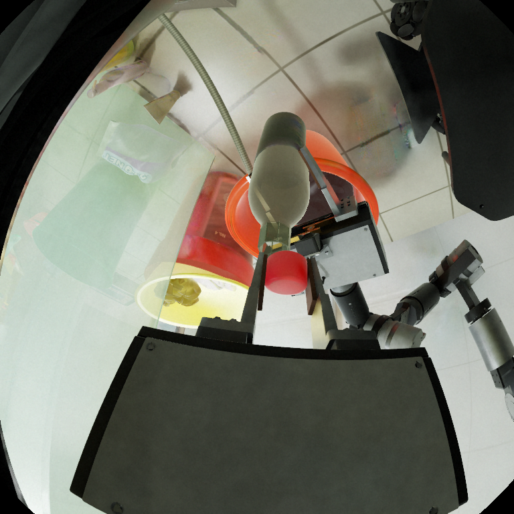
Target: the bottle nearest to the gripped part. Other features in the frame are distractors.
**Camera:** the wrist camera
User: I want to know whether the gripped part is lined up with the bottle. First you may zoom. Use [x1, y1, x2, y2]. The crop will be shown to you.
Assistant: [240, 200, 360, 320]
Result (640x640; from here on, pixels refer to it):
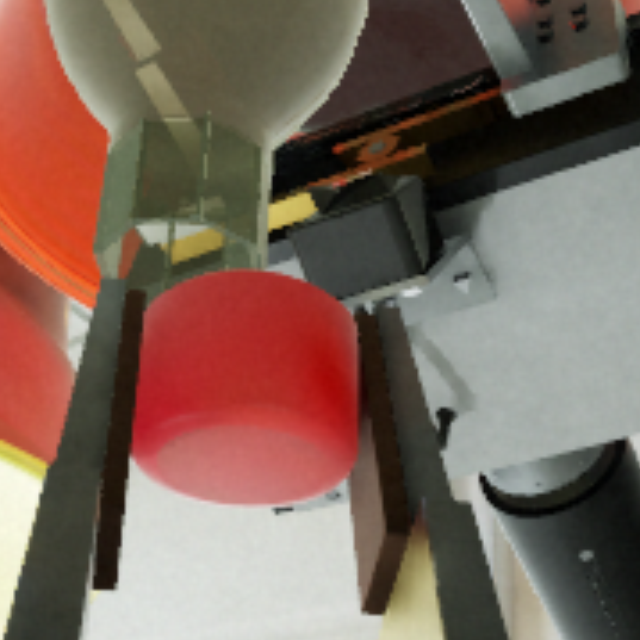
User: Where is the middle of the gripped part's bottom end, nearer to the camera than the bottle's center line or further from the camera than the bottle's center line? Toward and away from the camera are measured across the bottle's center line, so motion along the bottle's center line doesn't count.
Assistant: further
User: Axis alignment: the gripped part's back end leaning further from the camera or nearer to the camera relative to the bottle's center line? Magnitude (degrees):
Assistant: further, 1 deg
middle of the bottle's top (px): (179, 269)
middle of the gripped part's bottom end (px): (249, 324)
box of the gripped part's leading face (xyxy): [144, 263, 354, 378]
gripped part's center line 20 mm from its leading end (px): (243, 447)
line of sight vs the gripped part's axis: 57 deg
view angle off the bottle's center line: 54 deg
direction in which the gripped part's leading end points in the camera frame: [0.11, -0.83, 0.55]
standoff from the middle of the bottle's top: 7.6 mm
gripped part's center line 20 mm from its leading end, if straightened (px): (243, 446)
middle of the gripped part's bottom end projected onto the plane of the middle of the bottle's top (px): (251, 282)
